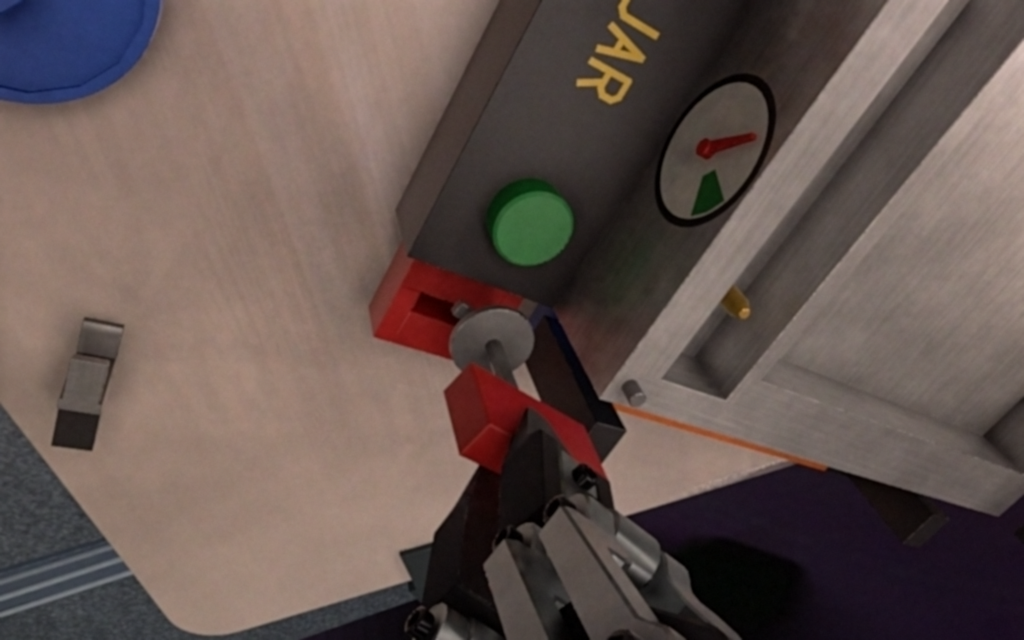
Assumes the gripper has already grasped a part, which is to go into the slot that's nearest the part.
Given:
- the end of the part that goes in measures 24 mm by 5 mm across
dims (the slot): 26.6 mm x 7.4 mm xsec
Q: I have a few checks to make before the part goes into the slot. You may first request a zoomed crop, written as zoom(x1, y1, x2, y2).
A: zoom(360, 200, 610, 450)
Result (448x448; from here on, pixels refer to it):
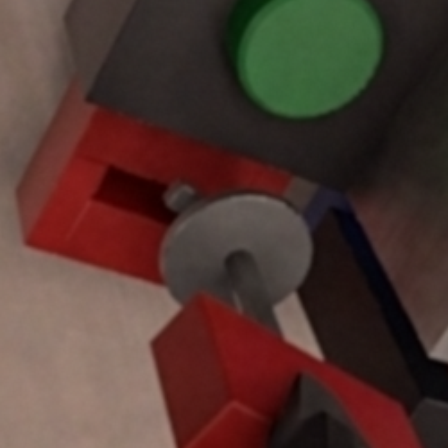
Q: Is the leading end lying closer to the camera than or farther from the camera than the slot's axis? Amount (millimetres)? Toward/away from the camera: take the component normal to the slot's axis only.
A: 5 mm closer
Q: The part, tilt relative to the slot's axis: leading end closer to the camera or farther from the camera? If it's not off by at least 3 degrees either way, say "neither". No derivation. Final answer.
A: neither
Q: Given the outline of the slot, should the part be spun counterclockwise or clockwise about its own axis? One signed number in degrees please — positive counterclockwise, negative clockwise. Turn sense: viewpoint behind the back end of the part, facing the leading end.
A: 13
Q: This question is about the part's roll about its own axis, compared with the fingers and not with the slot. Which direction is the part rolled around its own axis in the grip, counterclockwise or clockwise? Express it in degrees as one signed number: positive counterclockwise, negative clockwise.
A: 0
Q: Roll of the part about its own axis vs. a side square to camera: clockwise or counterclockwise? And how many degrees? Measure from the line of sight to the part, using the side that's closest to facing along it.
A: 32 degrees counterclockwise
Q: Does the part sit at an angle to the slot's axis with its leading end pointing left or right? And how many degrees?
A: 0 degrees
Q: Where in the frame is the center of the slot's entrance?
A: (164, 204)
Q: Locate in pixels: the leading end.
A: (220, 211)
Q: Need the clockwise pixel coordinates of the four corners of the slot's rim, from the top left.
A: (109, 166), (235, 208), (216, 239), (91, 199)
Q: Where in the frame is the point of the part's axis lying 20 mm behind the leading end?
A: (245, 279)
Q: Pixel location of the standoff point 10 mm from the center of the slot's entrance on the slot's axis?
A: (174, 234)
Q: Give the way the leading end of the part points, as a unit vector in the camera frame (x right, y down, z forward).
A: [-0.24, -0.56, 0.79]
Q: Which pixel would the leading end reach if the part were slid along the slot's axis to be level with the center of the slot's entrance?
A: (204, 168)
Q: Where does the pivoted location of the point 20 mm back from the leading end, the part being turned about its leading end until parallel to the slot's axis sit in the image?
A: (245, 279)
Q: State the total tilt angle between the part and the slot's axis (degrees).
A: 1
